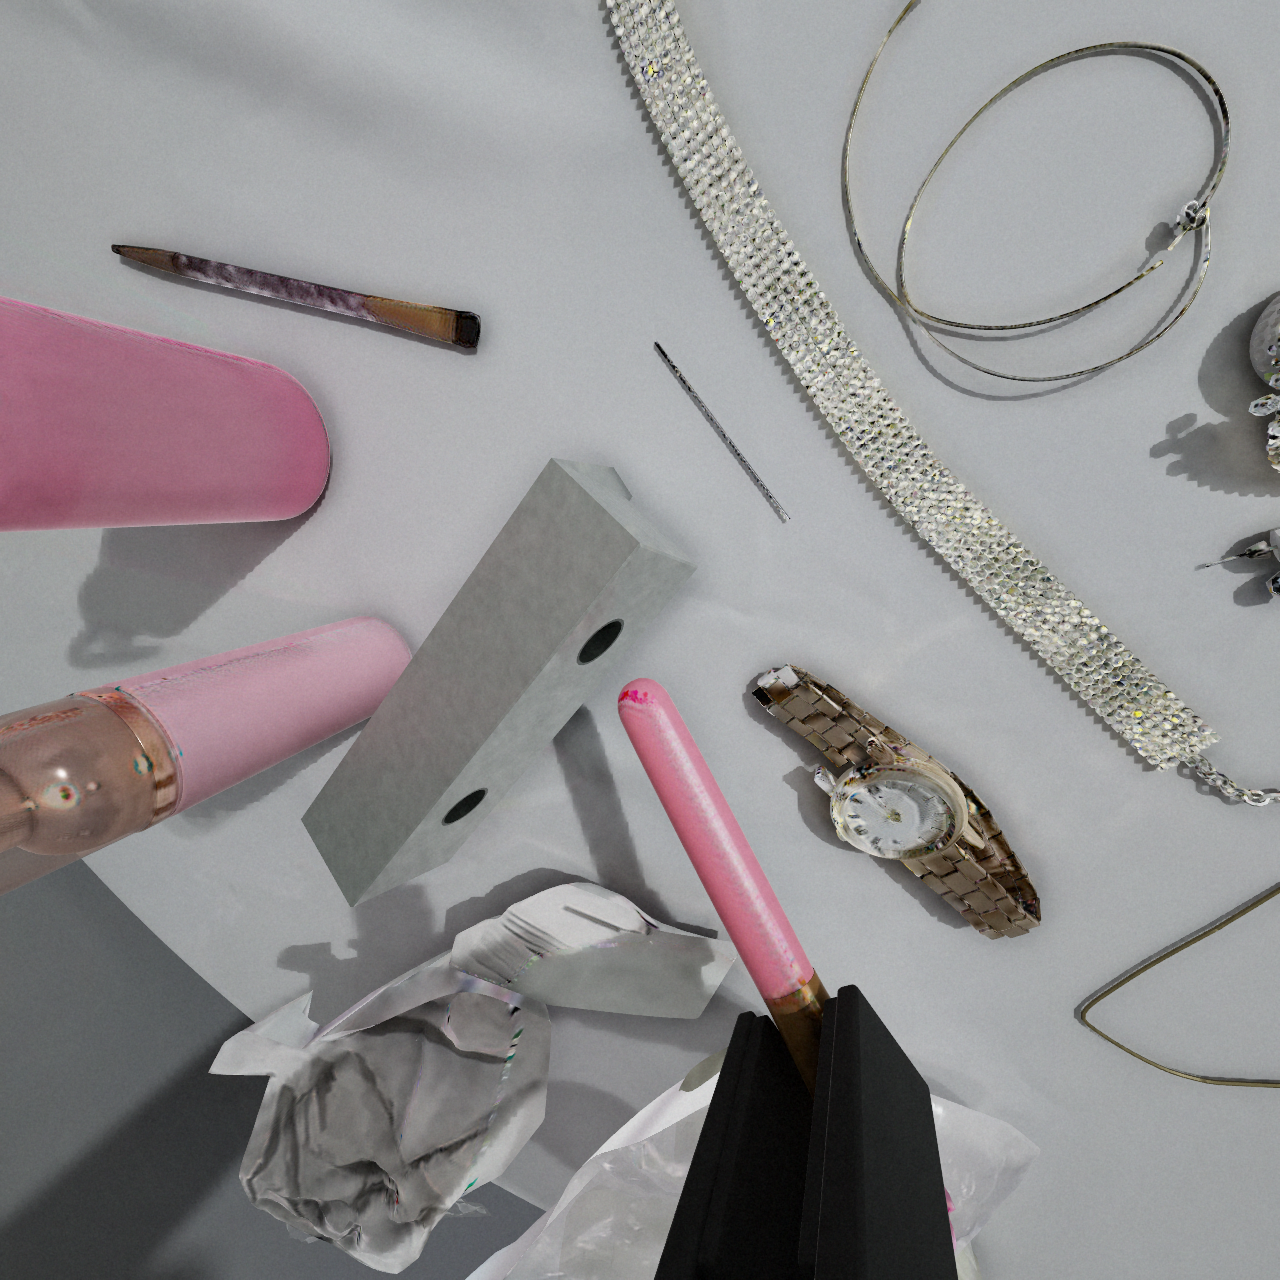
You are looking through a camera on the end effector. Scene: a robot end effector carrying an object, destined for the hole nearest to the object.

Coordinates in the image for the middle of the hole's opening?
(600, 642)
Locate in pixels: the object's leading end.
(630, 681)
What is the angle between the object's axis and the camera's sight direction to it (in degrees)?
80°
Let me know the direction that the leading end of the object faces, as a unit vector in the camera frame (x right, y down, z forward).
[-0.47, -0.85, 0.24]
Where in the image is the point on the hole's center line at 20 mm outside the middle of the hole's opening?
(654, 701)
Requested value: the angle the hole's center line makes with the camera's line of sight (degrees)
68°
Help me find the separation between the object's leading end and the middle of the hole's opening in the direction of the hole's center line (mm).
13.1 mm
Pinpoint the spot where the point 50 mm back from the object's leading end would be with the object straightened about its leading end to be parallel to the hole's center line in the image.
(788, 854)
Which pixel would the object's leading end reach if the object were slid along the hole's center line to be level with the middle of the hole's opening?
(596, 642)
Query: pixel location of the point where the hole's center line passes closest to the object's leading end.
(635, 680)
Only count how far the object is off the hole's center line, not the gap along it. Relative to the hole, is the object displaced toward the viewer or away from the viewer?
Toward the viewer
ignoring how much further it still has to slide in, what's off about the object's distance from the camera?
it's too close
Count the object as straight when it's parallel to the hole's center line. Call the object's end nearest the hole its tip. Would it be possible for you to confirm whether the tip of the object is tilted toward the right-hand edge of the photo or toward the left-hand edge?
It is tilted toward the right-hand edge.
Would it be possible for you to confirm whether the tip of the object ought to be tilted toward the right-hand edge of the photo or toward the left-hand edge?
It ought to be tilted toward the left-hand edge.
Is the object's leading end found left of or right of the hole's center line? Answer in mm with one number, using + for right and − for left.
-0.9
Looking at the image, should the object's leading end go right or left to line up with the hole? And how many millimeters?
right, 0.9 mm
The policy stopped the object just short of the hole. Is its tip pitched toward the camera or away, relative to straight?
Its tip is pitched toward the camera.
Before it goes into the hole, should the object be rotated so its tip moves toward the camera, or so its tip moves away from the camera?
It should be rotated so its tip moves away from the camera.
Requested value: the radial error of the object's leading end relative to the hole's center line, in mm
2.0 mm
